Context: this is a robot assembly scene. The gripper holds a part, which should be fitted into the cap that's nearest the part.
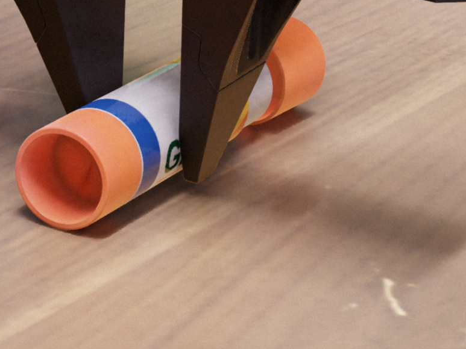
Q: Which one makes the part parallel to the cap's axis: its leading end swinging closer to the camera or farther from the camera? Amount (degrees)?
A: 4° closer

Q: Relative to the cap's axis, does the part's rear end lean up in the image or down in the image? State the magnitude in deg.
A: 2° down

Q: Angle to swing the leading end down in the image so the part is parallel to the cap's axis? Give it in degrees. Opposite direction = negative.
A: 2

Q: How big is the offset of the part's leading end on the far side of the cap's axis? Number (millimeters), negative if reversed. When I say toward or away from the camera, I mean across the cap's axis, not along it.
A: 0

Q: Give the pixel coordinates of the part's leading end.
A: [233, 82]

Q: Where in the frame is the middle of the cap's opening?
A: [243, 78]

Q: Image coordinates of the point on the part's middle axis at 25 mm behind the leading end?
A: [193, 105]

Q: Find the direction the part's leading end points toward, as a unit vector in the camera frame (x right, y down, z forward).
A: [0.42, -0.30, 0.86]

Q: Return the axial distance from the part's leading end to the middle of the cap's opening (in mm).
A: 5

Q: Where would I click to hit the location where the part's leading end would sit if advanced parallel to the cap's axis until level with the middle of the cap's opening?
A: [242, 79]

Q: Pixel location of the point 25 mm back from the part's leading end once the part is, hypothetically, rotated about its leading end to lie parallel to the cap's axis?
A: [186, 104]
